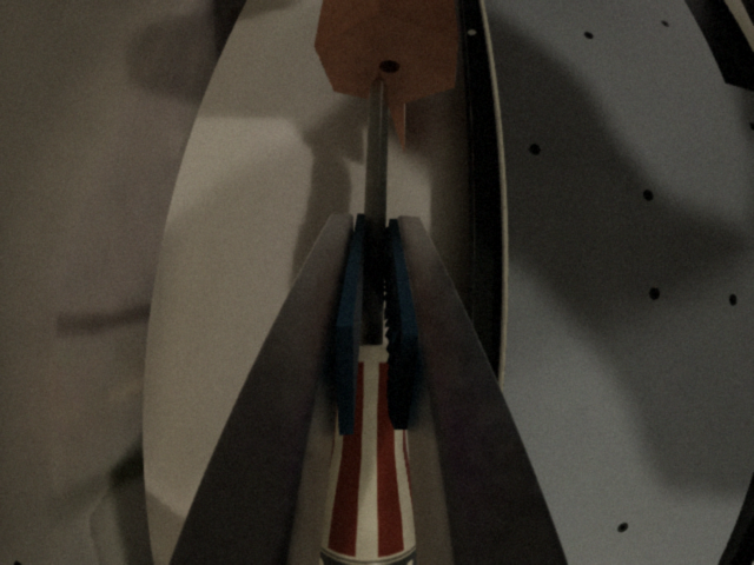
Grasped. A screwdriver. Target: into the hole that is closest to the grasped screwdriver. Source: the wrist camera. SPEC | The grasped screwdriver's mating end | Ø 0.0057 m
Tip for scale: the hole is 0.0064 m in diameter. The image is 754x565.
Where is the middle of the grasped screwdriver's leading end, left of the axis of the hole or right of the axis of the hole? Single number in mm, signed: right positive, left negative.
-2.8

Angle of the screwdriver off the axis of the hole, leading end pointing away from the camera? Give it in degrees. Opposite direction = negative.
0

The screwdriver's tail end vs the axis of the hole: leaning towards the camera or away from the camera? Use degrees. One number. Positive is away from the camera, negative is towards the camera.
0

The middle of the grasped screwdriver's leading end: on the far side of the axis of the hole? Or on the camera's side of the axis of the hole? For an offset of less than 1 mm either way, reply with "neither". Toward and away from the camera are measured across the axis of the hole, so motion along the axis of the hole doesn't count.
camera's side

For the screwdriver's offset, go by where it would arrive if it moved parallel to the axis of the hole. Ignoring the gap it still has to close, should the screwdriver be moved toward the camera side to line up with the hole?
No

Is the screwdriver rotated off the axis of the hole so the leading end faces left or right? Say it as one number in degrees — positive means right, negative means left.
0

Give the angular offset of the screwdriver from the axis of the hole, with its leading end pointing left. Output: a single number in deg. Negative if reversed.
0

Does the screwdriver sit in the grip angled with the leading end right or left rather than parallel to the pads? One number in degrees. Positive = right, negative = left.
0

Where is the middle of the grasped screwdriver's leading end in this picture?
(379, 70)

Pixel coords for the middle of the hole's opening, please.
(389, 66)

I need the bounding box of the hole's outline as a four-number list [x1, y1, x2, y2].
[378, 60, 399, 72]

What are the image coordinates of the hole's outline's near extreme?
(389, 60)

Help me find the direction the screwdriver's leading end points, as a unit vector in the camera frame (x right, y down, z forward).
[0.03, -0.99, 0.10]

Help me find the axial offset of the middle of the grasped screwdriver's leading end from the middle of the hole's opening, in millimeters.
3.2 mm

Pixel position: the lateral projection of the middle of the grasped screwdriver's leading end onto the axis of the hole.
(388, 74)

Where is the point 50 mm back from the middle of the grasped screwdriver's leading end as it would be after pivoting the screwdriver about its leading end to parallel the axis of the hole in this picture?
(372, 227)
